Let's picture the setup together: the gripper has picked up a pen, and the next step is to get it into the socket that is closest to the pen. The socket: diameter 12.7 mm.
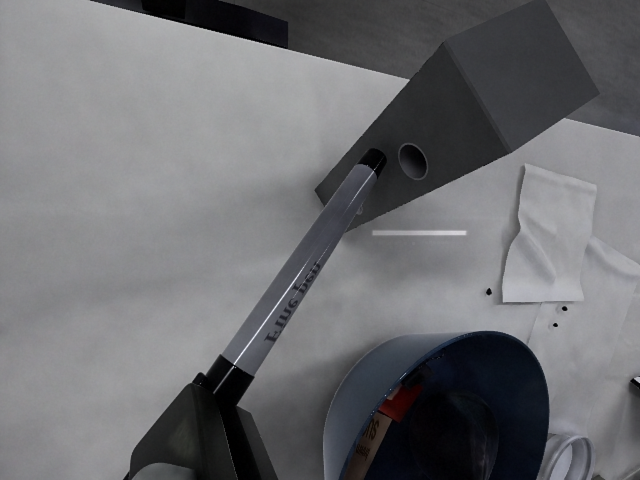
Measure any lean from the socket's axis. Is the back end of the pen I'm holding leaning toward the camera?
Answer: Yes.

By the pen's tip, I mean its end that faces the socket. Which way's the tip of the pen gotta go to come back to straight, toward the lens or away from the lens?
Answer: Toward

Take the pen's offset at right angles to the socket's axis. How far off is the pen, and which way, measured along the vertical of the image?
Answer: 8.2 mm toward the top

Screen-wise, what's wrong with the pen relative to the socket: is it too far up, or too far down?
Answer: It's too far up on the screen.

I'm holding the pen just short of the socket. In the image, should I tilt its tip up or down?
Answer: Down

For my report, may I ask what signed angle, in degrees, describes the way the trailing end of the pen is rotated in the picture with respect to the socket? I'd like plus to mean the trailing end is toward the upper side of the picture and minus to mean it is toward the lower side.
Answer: -22.2°

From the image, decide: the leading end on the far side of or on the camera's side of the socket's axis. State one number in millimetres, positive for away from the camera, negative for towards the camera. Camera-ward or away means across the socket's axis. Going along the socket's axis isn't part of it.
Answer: 10.9

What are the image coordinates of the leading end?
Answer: (376, 156)

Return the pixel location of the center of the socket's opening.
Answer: (412, 161)

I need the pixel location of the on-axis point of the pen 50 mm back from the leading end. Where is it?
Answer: (305, 262)

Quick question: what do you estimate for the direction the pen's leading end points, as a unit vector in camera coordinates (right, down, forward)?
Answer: [0.52, -0.78, 0.35]

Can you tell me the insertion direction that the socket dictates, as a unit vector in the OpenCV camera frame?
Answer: [0.81, -0.50, 0.31]

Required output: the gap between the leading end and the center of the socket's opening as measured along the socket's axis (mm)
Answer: 4.4 mm

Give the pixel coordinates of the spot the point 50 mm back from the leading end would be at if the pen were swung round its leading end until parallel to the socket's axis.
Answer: (262, 219)

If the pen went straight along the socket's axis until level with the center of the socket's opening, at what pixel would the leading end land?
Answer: (385, 151)
